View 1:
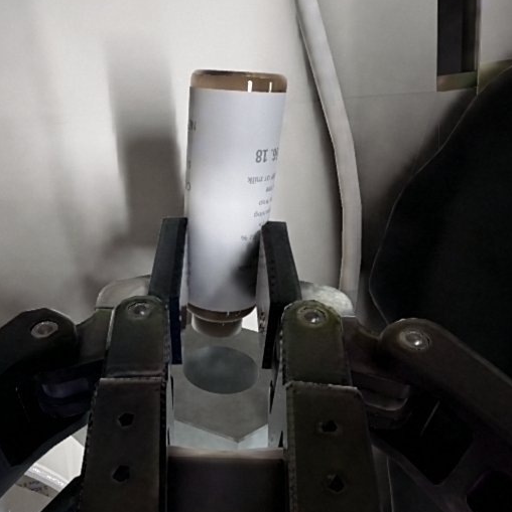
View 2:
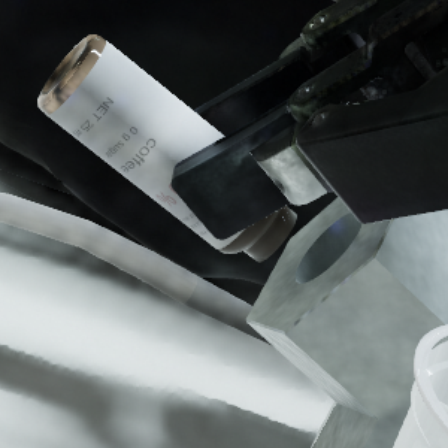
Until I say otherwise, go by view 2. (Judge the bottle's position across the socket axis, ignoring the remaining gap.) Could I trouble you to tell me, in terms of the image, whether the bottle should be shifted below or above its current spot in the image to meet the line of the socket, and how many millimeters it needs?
Above, 8 mm
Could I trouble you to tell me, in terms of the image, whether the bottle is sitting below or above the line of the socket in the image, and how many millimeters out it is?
Below, 8 mm
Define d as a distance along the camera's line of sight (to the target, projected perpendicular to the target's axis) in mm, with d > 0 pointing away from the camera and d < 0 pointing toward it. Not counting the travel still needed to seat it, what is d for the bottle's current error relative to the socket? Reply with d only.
1
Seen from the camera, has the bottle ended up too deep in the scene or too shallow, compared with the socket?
Too deep
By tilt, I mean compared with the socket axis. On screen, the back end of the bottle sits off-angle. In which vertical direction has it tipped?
Down
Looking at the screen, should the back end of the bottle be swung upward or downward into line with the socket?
upward
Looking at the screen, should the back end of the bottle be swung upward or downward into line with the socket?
upward
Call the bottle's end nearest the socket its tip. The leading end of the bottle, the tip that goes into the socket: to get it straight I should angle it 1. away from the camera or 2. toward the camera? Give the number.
1
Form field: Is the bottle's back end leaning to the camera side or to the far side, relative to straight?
The back end leans 2° to the far side.
